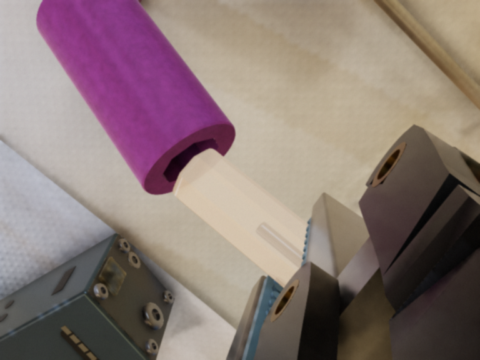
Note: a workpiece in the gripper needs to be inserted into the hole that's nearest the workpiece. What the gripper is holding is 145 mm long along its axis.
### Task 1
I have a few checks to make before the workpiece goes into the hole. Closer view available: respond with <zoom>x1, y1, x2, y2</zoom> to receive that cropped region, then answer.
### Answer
<zoom>50, 100, 310, 360</zoom>
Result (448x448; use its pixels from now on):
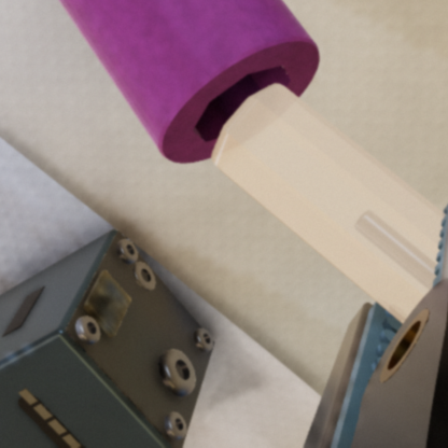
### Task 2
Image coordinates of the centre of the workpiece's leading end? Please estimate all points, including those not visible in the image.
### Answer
(244, 122)
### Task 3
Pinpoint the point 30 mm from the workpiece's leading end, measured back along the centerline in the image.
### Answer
(405, 254)
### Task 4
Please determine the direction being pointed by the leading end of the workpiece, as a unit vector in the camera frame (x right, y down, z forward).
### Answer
[-0.75, -0.60, 0.25]
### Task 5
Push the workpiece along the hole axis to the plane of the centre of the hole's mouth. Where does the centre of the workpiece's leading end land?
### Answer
(219, 88)
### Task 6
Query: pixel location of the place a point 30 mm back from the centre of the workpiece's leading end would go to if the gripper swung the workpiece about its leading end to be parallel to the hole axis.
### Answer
(364, 292)
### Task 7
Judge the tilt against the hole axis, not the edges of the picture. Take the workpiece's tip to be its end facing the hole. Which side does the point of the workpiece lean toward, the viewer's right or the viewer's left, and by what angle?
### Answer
The viewer's left, 14°
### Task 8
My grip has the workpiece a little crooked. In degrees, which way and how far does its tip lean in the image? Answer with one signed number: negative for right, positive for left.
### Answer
14°
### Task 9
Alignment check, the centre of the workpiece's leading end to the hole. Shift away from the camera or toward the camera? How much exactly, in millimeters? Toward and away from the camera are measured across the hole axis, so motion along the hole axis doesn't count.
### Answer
Away, 10.3 mm
